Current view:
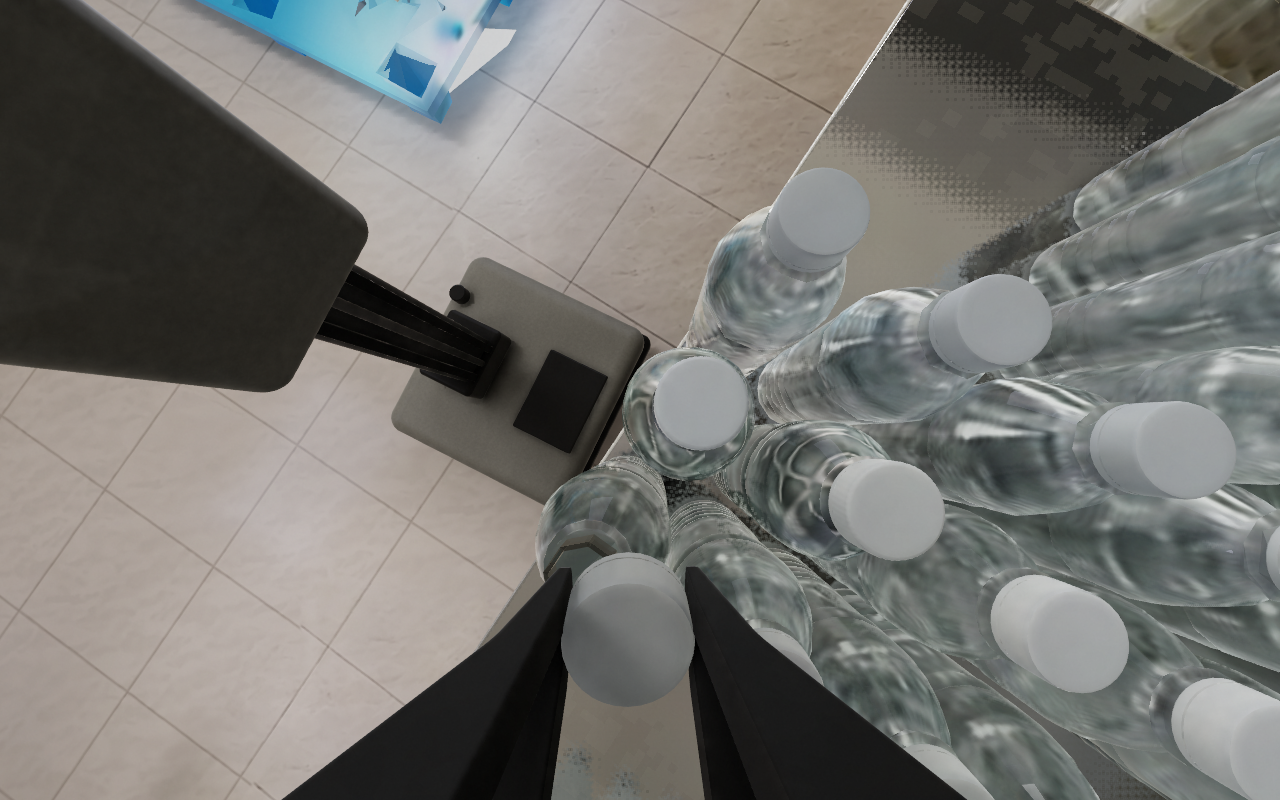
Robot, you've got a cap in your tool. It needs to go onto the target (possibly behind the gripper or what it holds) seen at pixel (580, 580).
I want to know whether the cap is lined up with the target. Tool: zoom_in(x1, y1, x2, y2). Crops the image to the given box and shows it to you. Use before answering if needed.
zoom_in(480, 480, 760, 760)
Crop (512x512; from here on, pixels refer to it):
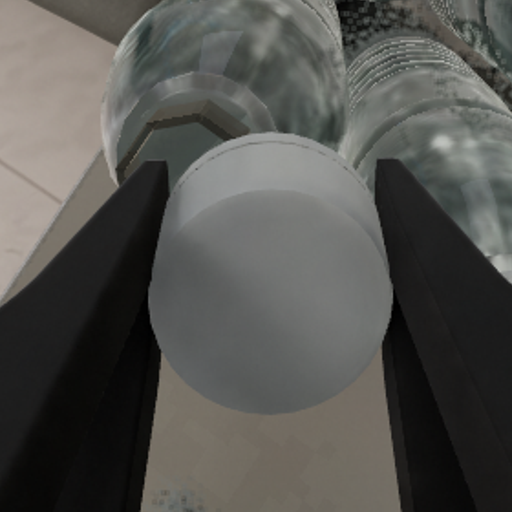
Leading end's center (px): (270, 235)
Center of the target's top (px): (184, 184)
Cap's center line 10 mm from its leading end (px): (270, 282)
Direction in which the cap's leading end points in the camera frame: [-0.03, -0.10, 0.99]
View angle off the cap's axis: 31 deg
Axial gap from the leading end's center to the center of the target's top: 26.6 mm
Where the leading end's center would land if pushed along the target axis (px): (281, 173)
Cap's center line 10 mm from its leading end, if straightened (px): (265, 267)

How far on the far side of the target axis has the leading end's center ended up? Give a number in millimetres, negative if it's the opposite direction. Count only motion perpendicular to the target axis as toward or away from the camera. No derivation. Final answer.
-7.0

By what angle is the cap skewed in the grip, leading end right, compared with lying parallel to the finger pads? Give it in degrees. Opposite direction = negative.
-1

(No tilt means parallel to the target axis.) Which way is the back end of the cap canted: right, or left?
It's canted right.

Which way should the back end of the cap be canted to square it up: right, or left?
It should be canted left.

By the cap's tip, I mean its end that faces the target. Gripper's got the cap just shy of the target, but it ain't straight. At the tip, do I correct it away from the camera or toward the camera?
Away

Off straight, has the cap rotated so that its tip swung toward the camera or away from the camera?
Toward the camera
